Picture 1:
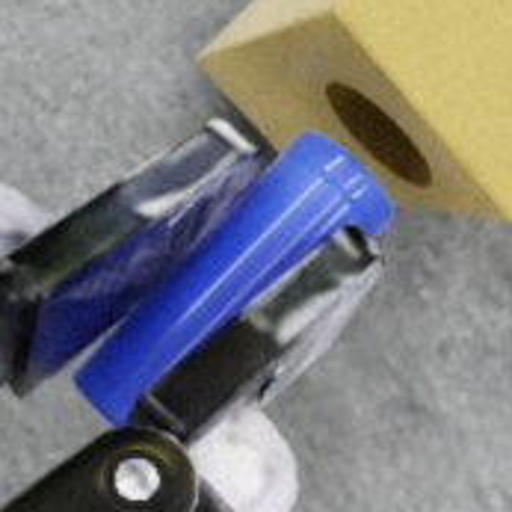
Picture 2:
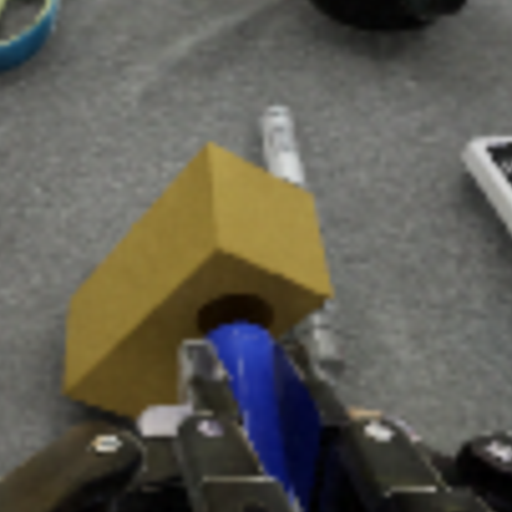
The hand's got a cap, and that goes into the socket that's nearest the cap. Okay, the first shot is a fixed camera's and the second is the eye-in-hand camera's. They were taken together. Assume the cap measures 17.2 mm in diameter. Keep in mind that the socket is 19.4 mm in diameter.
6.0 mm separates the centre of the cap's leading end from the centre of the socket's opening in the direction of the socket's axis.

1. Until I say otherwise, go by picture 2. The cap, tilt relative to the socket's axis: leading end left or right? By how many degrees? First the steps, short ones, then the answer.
Leading end at (236, 342)
20 mm back along its center line: (244, 413)
If it were straight, that would be at (243, 414)
The difference has a component of 1.3 px right
At about 4.44 px/mm, that's 1.3 / 4.44 = 0.3 mm
Its tail end leans asin(0.3 / 20) = 1° that way, so its leading end points left
So: Left, 1 degree
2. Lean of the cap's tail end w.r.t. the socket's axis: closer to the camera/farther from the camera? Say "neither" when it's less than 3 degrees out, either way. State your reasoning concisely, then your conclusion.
If it were straight, the cap would be seen about 55° from end-on
It's seen about 54° from end-on
Its tail end leans 55 - 54 = 1° closer to the camera, so its leading end points farther from the camera
So: neither
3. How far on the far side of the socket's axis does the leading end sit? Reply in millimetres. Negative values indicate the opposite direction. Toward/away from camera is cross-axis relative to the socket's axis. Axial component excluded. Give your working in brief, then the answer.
Picture 2: leading end at (236, 342), socket at (234, 318)
Picture 1: leading end at (349, 173), socket at (378, 135)
Let g be the gap along the axis, d the offset away from picture 2's camera, and s the offset to the right in picture 2
s ≈ -0.1 mm
In picture 2 it looks 5.9 mm out along the axis: 0.8 g + 0.6 d = 5.9
In picture 1 it looks 6.3 mm out along the axis: 0.96 g + 0.25 d - 0.12 s = 6.3
Solving: g = 6.1 mm, d = 1.7 mm
So: 1.7
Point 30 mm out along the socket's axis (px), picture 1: (222, 295)
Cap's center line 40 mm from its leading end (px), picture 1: (141, 389)
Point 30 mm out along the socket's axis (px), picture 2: (245, 425)
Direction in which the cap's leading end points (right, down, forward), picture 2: [0.01, -0.78, 0.63]
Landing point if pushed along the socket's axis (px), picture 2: (234, 323)
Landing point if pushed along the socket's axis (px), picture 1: (379, 142)
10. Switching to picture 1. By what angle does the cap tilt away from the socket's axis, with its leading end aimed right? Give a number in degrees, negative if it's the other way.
0
